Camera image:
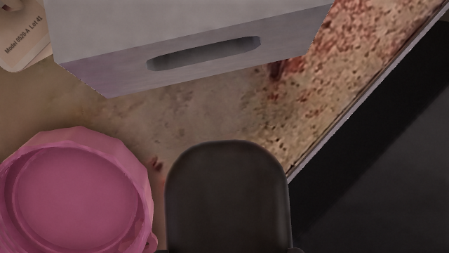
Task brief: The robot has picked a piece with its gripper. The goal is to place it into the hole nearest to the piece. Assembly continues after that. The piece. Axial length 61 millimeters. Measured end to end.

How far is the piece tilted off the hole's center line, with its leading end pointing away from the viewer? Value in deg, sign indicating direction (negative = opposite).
-0.7
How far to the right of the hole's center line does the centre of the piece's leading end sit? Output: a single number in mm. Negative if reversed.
0
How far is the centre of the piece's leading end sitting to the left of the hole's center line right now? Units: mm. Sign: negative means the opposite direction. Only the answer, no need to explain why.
0
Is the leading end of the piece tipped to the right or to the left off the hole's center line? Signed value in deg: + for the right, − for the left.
9.2
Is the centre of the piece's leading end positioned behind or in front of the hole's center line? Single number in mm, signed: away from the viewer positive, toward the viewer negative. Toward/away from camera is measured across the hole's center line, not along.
-10
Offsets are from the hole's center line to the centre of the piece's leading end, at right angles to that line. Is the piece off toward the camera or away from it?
toward
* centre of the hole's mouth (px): (203, 54)
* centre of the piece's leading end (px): (222, 140)
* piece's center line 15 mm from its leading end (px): (226, 205)
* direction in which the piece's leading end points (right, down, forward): [-0.06, -0.99, 0.12]
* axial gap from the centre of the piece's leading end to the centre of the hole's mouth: 24 mm
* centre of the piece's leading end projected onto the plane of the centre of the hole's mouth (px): (201, 43)
